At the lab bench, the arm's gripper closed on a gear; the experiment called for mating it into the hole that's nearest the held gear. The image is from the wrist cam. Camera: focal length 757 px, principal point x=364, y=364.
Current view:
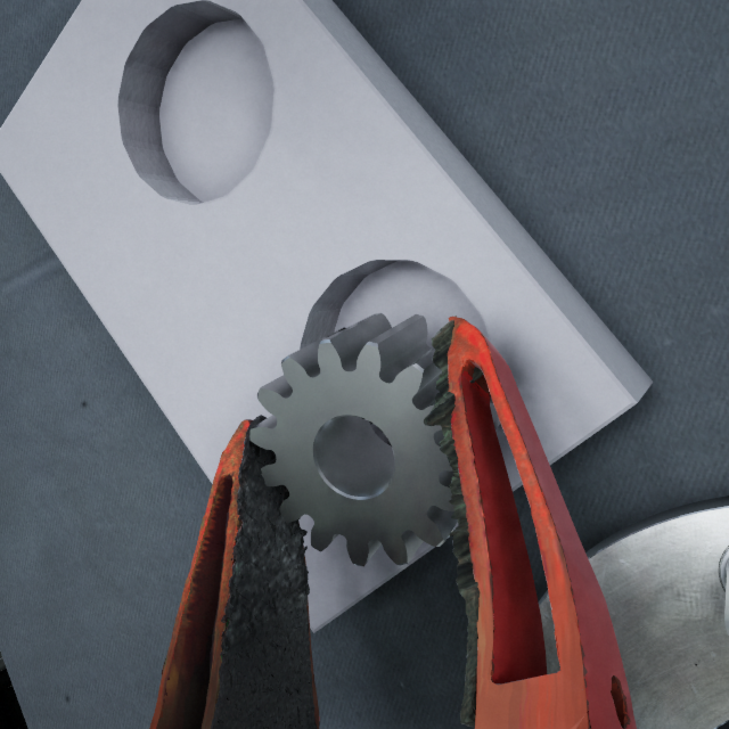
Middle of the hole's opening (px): x=391, y=366
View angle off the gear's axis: 27°

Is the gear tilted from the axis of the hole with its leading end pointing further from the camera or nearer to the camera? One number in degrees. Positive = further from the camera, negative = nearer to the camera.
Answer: 1

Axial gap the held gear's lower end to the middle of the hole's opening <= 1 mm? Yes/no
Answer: No
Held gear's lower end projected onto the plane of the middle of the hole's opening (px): x=417, y=406
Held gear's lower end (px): x=402, y=413
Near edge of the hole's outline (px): x=487, y=328

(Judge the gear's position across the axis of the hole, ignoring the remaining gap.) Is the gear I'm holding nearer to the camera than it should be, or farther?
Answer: It's nearer than it should be.
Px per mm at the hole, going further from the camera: 4.2
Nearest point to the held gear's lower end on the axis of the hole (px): x=374, y=371
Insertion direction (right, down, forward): [0.45, -0.12, 0.89]
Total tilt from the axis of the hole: 8°
